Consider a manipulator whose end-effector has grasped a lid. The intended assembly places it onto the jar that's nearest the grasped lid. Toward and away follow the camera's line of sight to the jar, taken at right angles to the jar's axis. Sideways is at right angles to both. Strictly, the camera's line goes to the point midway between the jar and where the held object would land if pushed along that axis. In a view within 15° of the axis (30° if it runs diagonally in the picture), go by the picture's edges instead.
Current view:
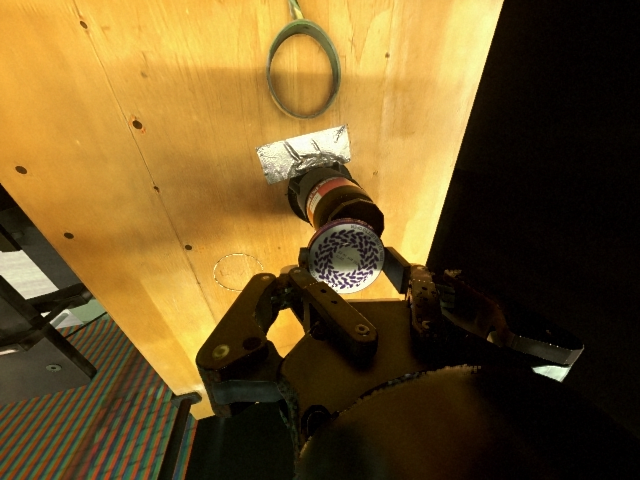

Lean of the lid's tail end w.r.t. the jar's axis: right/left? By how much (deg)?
Left, 2 degrees
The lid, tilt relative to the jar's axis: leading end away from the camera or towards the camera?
Away
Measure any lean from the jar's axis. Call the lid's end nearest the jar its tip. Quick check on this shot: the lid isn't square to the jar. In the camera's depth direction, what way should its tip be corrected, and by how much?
Toward the camera, 14°
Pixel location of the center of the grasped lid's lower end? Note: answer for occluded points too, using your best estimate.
(344, 256)
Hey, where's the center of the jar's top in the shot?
(356, 230)
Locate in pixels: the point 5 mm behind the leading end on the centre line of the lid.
(345, 258)
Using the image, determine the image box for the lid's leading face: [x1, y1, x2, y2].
[305, 218, 382, 289]
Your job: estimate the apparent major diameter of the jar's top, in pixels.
62 px
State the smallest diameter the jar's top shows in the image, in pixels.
50 px
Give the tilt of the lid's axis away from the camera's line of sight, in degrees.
27 degrees
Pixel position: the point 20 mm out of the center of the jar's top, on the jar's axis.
(365, 240)
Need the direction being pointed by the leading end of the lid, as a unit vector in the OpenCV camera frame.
[-0.07, -0.33, 0.94]
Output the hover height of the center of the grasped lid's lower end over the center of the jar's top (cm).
2.56 cm
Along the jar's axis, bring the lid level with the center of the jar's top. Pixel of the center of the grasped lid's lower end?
(335, 241)
